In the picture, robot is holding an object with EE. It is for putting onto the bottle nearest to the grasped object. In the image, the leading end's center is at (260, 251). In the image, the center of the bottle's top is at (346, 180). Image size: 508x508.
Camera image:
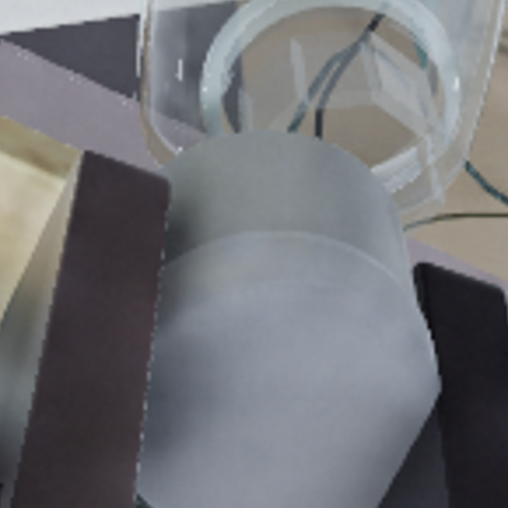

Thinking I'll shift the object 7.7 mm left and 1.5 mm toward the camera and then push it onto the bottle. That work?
Not yet. That move goes the wrong way. Move the object 7.7 mm right and 1.5 mm toward the camera. Then push it straight on.
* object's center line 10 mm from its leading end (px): (267, 333)
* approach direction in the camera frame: [-0.04, -0.40, 0.92]
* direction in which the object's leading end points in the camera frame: [-0.05, -0.38, 0.92]
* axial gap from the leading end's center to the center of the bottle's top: 6.2 mm
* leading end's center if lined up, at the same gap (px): (354, 224)
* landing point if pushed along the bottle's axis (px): (257, 205)
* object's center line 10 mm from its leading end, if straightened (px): (267, 336)
